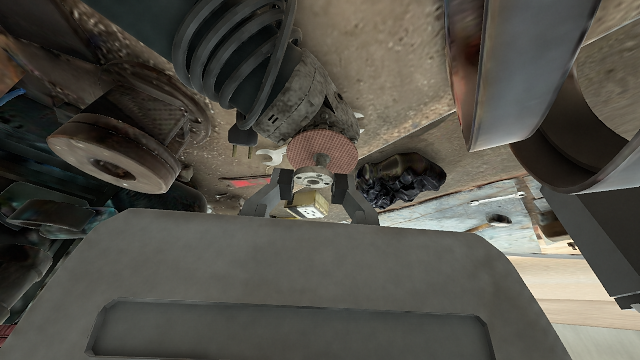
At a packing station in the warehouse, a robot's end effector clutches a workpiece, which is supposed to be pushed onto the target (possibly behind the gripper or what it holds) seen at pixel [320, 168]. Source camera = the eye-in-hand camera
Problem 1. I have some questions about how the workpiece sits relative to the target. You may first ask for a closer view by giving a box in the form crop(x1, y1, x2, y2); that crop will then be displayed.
crop(260, 120, 360, 220)
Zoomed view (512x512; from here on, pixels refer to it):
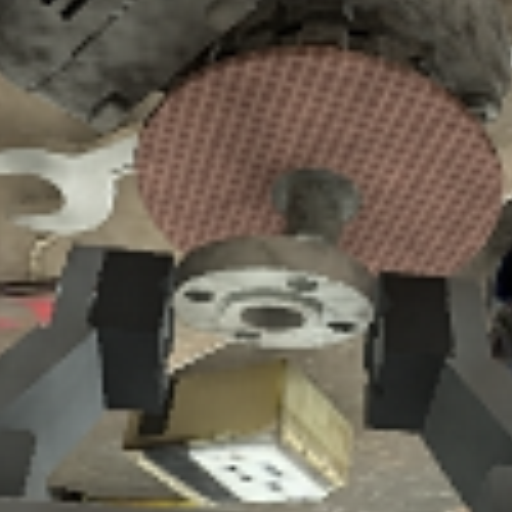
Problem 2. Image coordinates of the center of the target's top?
[310, 247]
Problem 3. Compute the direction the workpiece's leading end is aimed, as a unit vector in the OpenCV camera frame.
[0.06, -0.92, 0.39]
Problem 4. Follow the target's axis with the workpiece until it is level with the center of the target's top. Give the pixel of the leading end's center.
[286, 206]
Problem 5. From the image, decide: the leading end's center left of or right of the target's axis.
left
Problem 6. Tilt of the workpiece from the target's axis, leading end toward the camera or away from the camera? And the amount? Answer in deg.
toward, 12°
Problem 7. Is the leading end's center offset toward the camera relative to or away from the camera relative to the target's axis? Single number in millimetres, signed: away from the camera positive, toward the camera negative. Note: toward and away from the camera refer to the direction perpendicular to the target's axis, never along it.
-10
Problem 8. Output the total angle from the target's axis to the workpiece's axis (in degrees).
12°
